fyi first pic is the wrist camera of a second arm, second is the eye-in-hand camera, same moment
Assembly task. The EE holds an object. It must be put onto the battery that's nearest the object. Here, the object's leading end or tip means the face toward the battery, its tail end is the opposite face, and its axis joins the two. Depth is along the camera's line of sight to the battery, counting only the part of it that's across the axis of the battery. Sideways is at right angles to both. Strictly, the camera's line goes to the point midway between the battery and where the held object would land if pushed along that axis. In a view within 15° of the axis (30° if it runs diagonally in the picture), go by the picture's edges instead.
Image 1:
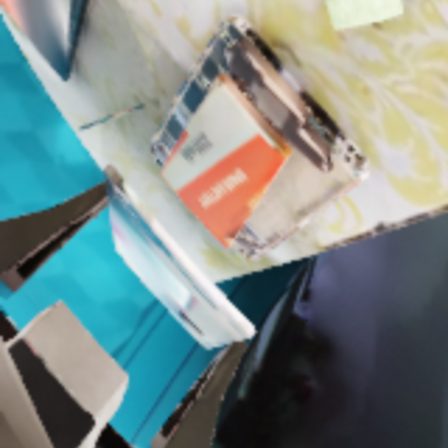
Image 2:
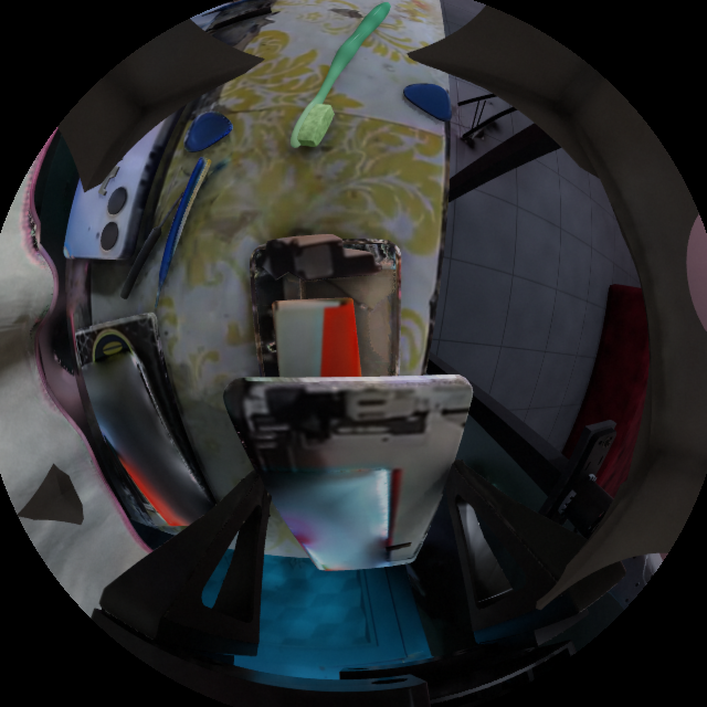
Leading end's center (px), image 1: (167, 272)
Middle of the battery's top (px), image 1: (219, 175)
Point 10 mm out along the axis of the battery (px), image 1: (206, 189)
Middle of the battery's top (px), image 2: (328, 417)
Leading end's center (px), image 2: (356, 516)
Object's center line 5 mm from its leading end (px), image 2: (357, 524)
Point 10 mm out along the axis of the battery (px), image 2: (328, 427)
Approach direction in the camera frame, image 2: [-0.11, -0.28, 0.96]
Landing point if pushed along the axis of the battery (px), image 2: (348, 462)
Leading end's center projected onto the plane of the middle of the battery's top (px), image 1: (217, 211)

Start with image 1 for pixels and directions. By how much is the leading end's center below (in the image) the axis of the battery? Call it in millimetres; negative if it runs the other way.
+10.0

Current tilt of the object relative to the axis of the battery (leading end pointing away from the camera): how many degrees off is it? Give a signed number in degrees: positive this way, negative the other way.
-9

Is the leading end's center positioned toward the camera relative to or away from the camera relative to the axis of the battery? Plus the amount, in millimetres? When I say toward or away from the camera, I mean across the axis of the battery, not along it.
Away, 33.9 mm

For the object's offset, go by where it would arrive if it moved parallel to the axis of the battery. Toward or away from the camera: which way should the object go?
Toward the camera

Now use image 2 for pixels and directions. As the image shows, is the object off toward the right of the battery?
Yes

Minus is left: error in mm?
9.0 mm

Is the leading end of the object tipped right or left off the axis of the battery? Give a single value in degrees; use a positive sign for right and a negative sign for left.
+3
